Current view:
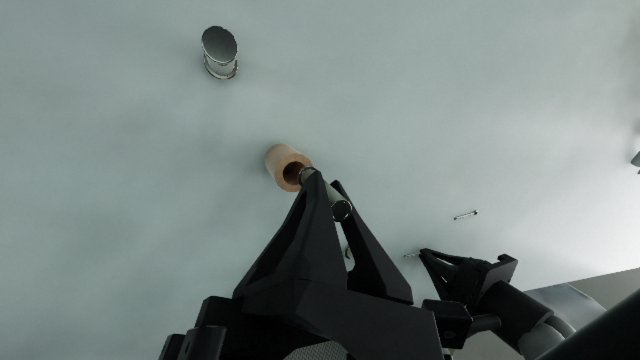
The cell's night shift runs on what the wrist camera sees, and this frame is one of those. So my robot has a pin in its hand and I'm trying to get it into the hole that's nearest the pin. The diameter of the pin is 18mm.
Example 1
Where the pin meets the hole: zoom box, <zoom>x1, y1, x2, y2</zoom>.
<zoom>250, 130, 350, 230</zoom>
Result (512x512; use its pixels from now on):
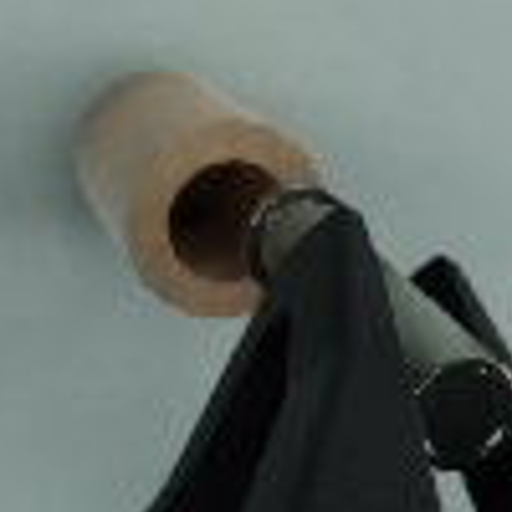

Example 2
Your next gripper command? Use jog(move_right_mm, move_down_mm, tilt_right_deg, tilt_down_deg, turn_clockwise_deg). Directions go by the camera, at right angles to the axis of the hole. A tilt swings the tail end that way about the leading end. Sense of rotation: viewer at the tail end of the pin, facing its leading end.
jog(-6.8, 0.3, 4, 1, 0)

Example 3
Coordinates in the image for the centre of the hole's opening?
(230, 222)

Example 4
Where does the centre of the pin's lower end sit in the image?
(298, 239)

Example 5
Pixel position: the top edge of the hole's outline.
(228, 160)

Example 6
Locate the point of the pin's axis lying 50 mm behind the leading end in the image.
(419, 367)

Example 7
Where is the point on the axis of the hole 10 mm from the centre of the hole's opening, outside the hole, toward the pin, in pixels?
(249, 241)

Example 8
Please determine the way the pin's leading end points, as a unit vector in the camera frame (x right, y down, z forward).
[-0.32, -0.30, 0.90]

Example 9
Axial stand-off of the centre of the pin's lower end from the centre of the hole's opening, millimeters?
13 mm

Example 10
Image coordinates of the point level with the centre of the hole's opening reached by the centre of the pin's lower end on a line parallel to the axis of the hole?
(271, 216)
